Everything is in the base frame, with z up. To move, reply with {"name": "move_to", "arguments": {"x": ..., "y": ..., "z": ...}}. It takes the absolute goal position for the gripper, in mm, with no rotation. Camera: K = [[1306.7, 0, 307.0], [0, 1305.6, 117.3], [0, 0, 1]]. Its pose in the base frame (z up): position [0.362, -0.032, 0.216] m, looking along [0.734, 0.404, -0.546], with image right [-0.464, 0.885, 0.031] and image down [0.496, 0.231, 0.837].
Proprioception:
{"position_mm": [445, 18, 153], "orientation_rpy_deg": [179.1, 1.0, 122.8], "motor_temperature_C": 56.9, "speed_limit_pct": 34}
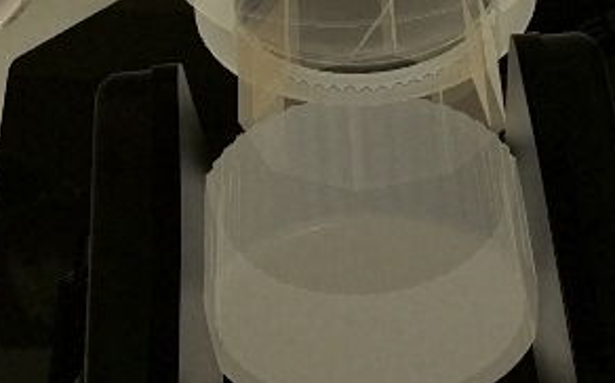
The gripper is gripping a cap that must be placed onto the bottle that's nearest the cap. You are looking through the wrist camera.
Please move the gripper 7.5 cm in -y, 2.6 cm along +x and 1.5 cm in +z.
{"name": "move_to", "arguments": {"x": 471, "y": -57, "z": 168}}
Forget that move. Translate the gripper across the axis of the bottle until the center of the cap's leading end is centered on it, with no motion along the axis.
{"name": "move_to", "arguments": {"x": 440, "y": 17, "z": 153}}
